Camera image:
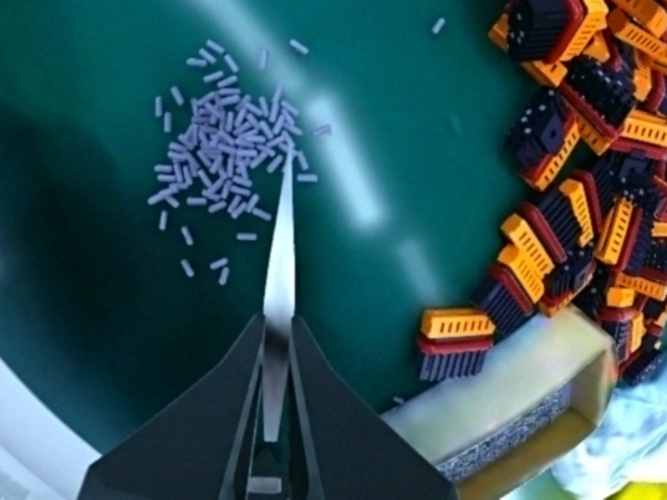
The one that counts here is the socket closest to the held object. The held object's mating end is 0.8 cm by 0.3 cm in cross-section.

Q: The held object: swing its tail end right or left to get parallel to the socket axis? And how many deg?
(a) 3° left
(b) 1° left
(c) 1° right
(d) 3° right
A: a

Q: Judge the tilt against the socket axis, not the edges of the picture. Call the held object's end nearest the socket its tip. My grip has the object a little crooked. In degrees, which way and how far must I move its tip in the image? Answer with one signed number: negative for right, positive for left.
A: -3°

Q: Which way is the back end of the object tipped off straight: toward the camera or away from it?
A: The back end is tipped toward the camera.

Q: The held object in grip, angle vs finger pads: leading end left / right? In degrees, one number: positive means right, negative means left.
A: 0

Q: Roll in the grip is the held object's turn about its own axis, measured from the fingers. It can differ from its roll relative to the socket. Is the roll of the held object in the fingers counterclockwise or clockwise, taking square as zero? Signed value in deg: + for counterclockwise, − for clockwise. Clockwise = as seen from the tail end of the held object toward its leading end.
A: 1

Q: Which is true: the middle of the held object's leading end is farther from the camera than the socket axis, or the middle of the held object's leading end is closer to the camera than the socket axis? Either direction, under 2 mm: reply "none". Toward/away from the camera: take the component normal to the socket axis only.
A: Farther
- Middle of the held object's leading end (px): (270, 440)
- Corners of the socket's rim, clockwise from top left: (250, 477), (279, 478), (279, 492), (249, 491)
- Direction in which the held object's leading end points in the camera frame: [-0.07, 0.95, 0.30]
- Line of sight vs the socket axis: 32°
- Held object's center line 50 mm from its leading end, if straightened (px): (267, 351)
